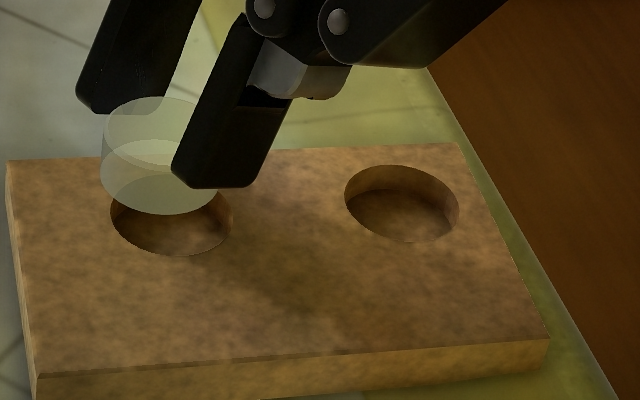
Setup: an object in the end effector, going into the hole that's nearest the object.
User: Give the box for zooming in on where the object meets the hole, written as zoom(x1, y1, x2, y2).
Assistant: zoom(20, 70, 280, 330)
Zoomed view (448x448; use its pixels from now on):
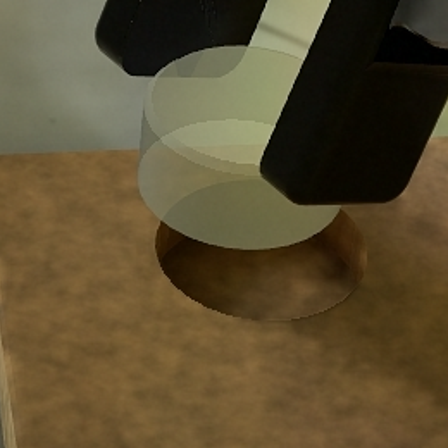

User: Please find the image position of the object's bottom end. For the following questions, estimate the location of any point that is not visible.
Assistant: (241, 182)

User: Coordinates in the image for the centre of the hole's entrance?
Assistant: (261, 248)

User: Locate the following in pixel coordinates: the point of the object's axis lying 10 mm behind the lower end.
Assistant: (248, 122)

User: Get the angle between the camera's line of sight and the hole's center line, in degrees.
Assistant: 48.6

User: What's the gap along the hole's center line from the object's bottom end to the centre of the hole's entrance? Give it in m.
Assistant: 0.006 m

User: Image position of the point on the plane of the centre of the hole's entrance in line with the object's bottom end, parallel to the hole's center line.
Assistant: (237, 216)

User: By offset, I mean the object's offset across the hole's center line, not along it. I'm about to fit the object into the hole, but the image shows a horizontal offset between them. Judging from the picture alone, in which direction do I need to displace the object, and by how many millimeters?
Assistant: Right, 4 mm.

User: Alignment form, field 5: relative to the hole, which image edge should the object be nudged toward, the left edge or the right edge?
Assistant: Right edge

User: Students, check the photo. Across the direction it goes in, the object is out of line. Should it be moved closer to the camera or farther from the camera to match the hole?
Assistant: Closer

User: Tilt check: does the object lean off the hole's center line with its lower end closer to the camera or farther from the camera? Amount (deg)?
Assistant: 1.4° closer

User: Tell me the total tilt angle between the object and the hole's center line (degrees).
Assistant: 1.5
